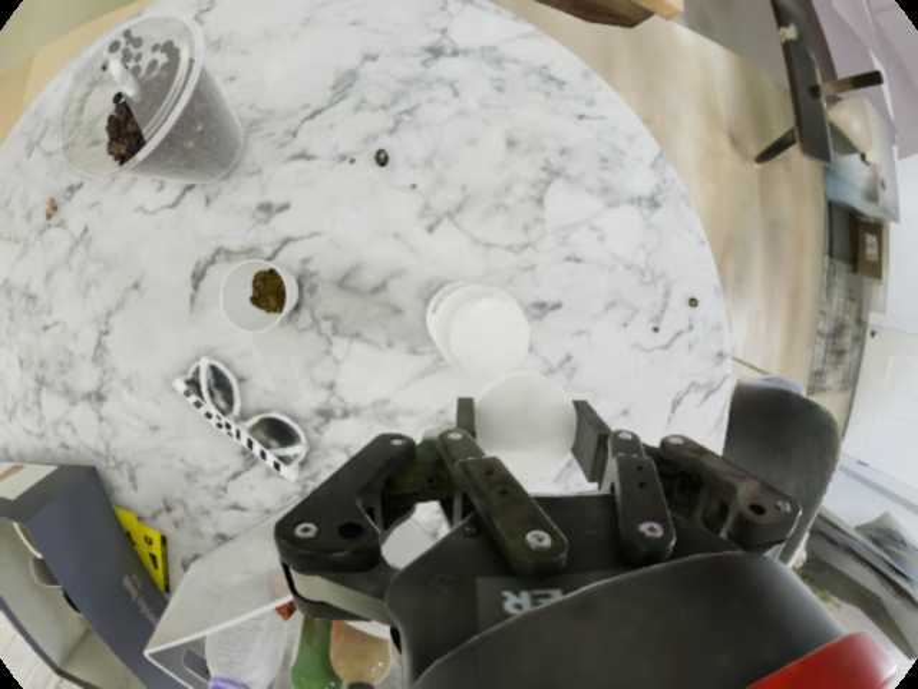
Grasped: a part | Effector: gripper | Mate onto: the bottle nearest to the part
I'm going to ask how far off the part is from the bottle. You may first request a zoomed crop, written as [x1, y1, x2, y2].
[360, 260, 640, 540]
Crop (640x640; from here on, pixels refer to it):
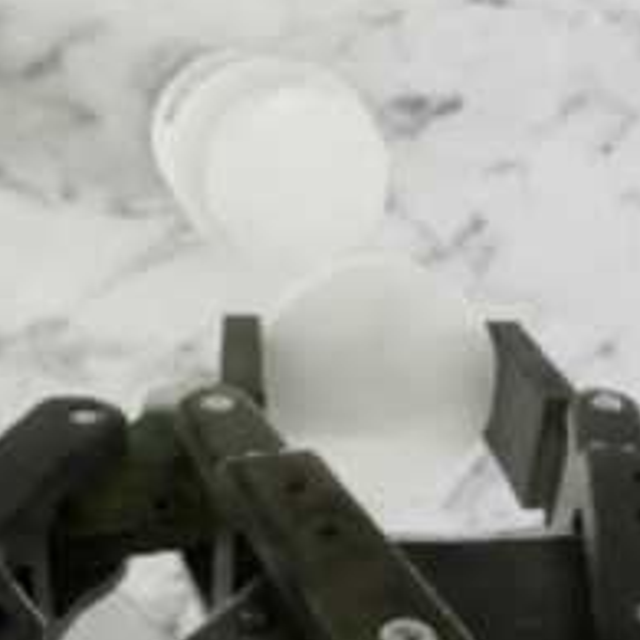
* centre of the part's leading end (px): [366, 371]
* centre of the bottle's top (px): [303, 181]
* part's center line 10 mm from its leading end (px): [374, 384]
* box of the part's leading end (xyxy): [247, 254, 478, 481]
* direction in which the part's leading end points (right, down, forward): [-0.01, -0.04, 1.00]
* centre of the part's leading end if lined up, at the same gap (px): [350, 214]
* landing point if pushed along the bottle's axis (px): [319, 316]
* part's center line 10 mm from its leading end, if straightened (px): [382, 391]
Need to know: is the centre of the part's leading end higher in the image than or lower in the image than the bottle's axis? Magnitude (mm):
lower, 32 mm
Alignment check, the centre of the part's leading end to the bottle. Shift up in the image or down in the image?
up
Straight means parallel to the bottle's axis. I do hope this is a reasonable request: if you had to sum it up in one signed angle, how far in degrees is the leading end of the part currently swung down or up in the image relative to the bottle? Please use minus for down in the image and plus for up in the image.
-9°
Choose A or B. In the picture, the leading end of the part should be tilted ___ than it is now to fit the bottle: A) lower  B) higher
B
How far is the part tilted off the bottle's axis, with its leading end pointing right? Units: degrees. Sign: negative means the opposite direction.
+9
